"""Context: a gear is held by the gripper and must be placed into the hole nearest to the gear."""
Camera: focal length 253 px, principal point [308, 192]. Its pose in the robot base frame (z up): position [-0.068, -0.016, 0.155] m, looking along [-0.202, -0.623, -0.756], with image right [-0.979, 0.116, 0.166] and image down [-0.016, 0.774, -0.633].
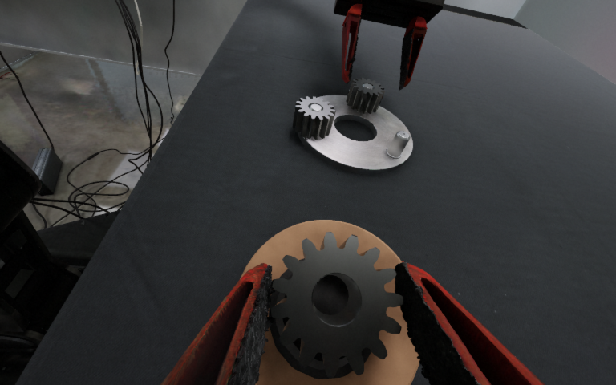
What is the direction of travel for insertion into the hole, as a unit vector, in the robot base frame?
[-0.31, -0.26, -0.92]
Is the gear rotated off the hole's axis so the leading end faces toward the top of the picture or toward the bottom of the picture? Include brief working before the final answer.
Leading end at [329, 294]
20 mm back along its center line: [335, 297]
If it were straight, that would be at [327, 293]
The difference has a component of 4.5 px toward the bottom of the picture
At about 3.24 px/mm, that's 4.5 / 3.24 = 1.4 mm
Its tail end leans asin(1.4 / 20) = 4° that way, so its leading end points toward the top of the picture
Answer: up
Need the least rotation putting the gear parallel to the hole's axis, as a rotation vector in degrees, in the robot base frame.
[4, 6, -3]
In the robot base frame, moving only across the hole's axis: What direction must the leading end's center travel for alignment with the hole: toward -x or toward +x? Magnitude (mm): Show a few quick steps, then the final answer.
Move to the right ≈ -3.6 mm, along [-0.95, 0.15, 0.28]
Move toward the bottom of the picture ≈ 6.8 mm, along [0.06, 0.95, -0.29]
x: -3.6 × -0.95 + 6.8 × 0.06 = 3.8 mm
Answer: +x, 3.8 mm
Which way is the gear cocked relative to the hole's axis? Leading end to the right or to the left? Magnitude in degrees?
left, 7°
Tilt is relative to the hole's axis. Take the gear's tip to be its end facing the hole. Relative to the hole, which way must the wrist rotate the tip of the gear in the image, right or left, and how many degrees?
Right, 7 degrees
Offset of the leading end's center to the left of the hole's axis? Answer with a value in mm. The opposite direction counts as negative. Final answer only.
-3.6
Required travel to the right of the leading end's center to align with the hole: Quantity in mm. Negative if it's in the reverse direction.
-3.6
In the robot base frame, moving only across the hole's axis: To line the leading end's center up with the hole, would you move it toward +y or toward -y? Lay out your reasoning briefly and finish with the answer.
Move to the right ≈ -3.6 mm, along [-0.95, 0.15, 0.28]
Move toward the bottom of the picture ≈ 6.8 mm, along [0.06, 0.95, -0.29]
y: -3.6 × 0.15 + 6.8 × 0.95 = 5.9 mm
Answer: +y
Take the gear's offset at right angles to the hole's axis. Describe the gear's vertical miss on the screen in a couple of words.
Too far up
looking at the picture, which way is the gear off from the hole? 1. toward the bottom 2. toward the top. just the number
2
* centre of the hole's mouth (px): [323, 311]
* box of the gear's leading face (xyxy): [278, 242, 382, 354]
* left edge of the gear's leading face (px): [277, 294]
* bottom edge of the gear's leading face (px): [331, 354]
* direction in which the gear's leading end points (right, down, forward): [0.00, 0.32, 0.95]
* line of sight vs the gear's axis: 6°
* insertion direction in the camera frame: [0.12, 0.39, 0.92]
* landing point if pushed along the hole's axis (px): [330, 294]
